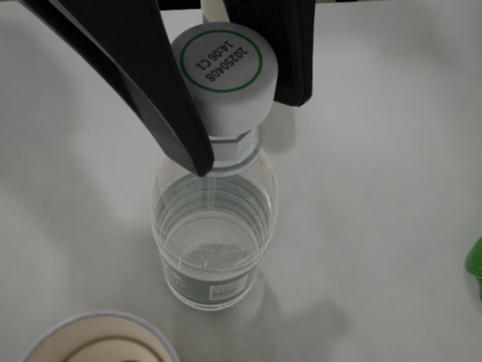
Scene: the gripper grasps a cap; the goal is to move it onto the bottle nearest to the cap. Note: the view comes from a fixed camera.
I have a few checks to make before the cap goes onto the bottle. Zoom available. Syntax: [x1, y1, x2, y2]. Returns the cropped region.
[140, 0, 310, 170]
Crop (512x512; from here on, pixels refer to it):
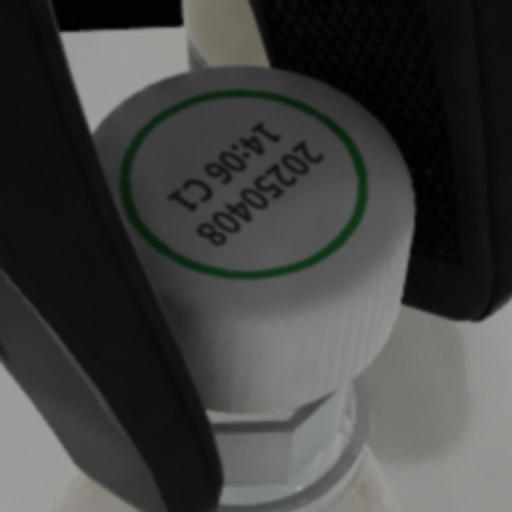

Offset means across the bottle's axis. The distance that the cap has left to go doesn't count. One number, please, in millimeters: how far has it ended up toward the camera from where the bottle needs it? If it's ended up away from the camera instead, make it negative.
+3.6 mm

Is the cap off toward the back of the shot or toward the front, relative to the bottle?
Toward the front

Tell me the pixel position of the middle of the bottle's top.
[240, 335]

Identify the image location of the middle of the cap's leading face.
[242, 283]

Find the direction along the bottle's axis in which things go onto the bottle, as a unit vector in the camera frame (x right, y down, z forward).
[-0.08, 0.47, 0.88]

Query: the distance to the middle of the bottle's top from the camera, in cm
14.7 cm

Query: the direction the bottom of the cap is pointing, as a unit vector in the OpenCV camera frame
[-0.06, 0.47, 0.88]

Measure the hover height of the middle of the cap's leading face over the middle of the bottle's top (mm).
13.2 mm

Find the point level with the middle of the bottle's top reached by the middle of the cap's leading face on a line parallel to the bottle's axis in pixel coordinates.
[237, 362]

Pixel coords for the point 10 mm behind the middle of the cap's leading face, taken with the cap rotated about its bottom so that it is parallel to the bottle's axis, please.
[246, 213]
